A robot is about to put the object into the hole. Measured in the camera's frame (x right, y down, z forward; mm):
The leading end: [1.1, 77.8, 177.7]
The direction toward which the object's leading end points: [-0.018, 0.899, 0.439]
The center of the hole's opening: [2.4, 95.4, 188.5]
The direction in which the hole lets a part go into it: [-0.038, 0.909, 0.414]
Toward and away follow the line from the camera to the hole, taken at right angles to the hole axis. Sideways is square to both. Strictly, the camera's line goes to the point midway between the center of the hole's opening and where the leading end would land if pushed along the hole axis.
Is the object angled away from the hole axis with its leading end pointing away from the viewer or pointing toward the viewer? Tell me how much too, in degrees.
away, 1.6 degrees

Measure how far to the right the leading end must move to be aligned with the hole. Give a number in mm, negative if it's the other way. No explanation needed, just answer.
2

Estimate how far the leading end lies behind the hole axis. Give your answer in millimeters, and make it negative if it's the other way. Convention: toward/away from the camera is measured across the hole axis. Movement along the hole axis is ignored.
-3

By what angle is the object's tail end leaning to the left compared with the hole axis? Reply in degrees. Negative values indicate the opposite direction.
1.0
